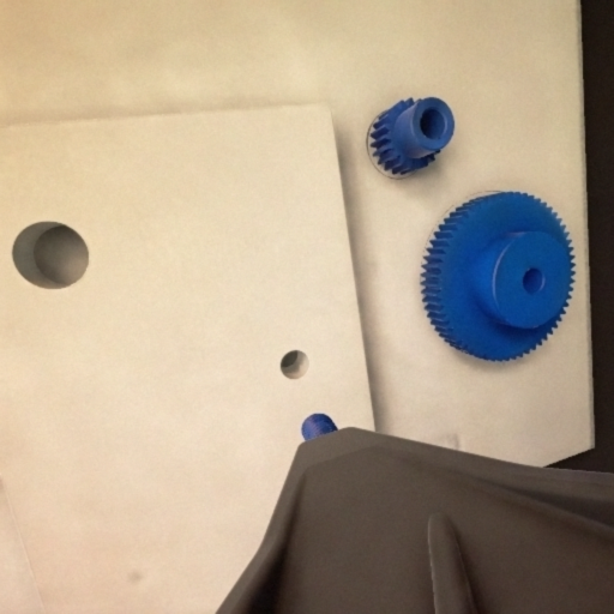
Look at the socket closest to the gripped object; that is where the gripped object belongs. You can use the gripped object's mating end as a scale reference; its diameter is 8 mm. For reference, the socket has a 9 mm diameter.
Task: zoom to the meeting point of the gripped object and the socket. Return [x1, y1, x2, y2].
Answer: [240, 290, 400, 450]
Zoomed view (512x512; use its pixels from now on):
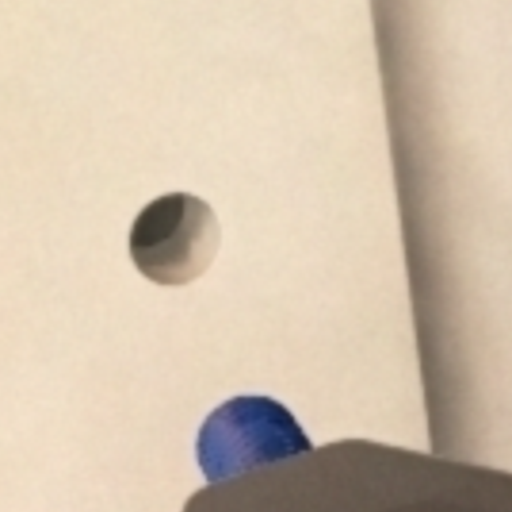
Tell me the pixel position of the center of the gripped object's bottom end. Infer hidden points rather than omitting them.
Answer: (246, 440)
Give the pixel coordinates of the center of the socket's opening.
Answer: (176, 240)
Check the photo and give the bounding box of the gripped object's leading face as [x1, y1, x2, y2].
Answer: [195, 391, 295, 489]
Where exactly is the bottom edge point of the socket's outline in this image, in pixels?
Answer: (176, 285)
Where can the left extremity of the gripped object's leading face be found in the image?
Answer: (195, 446)
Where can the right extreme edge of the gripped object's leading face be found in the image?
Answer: (296, 435)
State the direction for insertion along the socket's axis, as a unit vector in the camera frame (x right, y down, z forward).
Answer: [-0.28, -0.13, 0.95]
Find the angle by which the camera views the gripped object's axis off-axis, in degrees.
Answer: 30°
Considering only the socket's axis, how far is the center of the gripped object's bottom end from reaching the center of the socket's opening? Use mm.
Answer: 26.4 mm
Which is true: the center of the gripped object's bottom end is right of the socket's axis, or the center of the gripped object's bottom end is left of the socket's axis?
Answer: left
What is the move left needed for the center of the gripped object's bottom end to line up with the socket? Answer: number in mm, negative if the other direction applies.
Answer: -1.4
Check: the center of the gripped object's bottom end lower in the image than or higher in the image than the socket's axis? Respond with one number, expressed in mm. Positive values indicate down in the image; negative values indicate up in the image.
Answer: 8.4
